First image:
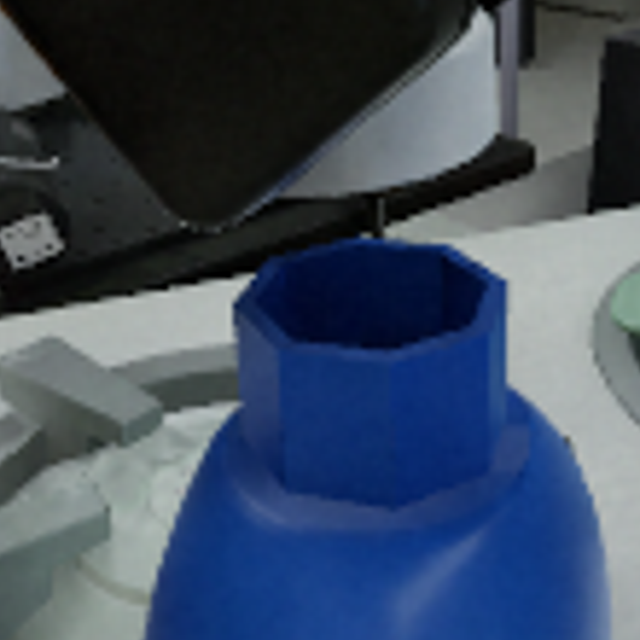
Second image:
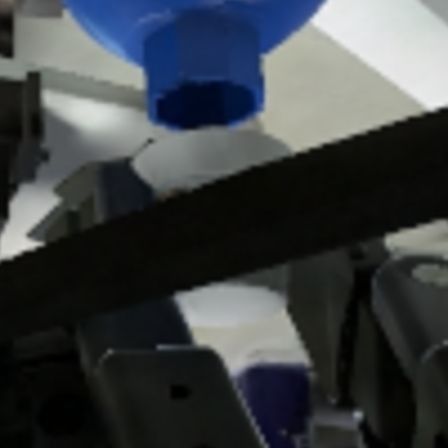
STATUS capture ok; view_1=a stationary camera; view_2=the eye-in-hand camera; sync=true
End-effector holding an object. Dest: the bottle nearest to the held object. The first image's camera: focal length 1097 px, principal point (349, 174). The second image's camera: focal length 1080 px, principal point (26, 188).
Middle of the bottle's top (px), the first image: (372, 292)
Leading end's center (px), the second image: (212, 162)
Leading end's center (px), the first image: (313, 130)
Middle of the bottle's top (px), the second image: (205, 106)
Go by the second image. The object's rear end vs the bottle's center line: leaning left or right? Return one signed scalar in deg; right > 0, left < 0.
-1
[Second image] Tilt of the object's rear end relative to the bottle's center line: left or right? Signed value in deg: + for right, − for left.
-1
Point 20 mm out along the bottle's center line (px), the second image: (216, 219)
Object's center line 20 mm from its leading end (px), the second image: (222, 285)
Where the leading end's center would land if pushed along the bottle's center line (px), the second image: (205, 94)
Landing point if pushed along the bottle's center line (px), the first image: (320, 287)
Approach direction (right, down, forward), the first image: [0.04, 0.94, 0.35]
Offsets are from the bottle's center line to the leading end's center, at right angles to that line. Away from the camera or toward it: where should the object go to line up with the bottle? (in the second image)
Away from it
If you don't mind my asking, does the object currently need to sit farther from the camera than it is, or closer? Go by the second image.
farther
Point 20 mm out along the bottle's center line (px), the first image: (363, 19)
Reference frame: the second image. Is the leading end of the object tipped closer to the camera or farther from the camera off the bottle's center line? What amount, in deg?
0 degrees
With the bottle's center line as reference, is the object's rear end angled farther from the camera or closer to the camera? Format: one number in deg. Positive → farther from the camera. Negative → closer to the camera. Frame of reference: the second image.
0
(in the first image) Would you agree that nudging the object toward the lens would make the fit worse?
No
